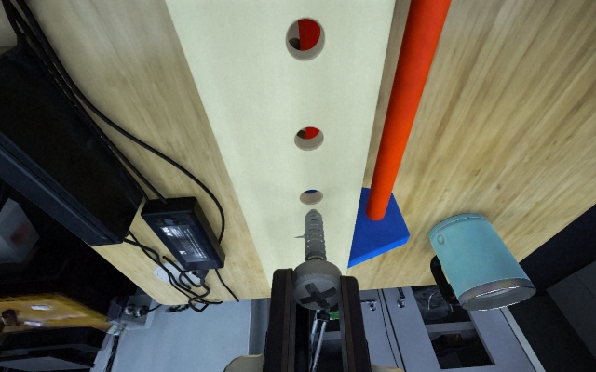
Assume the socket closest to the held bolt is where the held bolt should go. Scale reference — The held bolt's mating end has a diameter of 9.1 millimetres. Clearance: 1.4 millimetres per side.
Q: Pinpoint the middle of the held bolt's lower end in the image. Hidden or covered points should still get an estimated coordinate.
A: (313, 213)
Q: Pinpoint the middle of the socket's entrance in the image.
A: (311, 197)
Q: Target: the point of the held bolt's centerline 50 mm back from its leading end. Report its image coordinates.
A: (317, 295)
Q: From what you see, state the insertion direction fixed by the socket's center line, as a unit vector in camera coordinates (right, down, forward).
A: [-0.06, -0.73, 0.68]
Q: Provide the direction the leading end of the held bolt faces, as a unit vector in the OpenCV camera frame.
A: [0.02, -0.51, 0.86]
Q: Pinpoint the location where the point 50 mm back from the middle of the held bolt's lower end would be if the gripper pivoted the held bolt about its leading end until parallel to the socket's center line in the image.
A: (326, 314)
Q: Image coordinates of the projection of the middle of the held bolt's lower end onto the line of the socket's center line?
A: (313, 213)
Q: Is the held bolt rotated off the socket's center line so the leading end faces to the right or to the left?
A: Right
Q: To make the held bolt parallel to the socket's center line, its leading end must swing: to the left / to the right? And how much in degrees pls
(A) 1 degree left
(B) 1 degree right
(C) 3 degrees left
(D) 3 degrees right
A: C
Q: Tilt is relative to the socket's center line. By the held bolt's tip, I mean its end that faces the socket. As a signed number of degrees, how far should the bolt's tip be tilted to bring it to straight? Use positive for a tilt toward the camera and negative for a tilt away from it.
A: +17°
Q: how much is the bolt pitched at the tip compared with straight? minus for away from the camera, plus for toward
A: -17°
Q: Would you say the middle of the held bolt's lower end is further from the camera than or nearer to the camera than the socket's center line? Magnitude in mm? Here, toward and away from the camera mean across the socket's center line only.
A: Nearer, 0.3 mm
